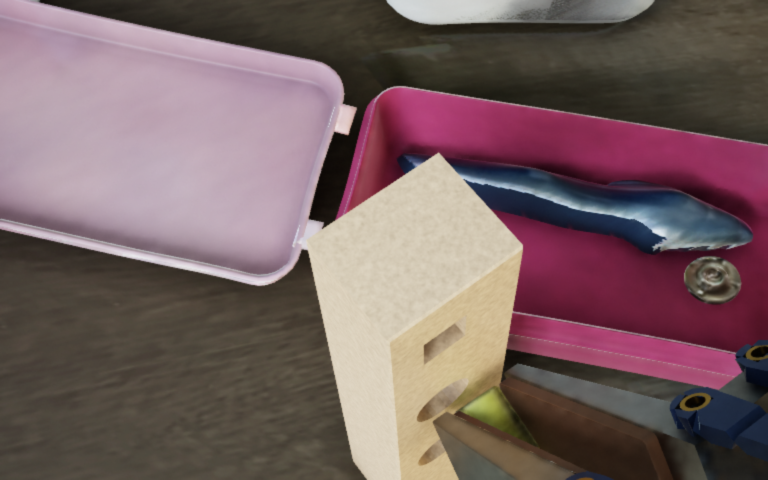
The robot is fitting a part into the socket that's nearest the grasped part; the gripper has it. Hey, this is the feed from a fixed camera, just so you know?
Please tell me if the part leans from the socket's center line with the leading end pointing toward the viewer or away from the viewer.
toward

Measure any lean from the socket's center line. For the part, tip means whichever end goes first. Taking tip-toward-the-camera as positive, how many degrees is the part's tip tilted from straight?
15 degrees

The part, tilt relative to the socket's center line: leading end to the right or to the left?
right

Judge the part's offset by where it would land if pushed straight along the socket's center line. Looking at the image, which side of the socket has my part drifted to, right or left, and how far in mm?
Right, 6.1 mm

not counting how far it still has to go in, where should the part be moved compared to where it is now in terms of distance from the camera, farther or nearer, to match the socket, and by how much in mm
nearer, 8.9 mm

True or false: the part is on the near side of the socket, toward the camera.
False

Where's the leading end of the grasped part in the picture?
(474, 398)

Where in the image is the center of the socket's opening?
(442, 400)

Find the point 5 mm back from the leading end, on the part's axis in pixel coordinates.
(486, 415)

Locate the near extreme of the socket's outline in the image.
(436, 393)

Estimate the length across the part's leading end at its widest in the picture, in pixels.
53 px

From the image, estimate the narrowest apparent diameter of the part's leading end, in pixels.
1 px

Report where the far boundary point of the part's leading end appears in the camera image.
(474, 397)

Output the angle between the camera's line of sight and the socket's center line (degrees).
75°

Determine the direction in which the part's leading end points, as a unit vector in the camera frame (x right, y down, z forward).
[-0.55, -0.82, 0.15]

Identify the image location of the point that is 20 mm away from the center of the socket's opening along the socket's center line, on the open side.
(497, 467)

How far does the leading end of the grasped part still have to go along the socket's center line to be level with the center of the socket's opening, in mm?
2.3 mm

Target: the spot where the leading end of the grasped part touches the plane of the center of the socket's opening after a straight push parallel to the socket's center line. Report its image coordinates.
(468, 391)

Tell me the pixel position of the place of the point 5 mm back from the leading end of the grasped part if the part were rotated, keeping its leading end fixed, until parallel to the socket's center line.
(487, 414)

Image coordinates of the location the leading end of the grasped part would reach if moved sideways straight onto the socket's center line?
(448, 407)
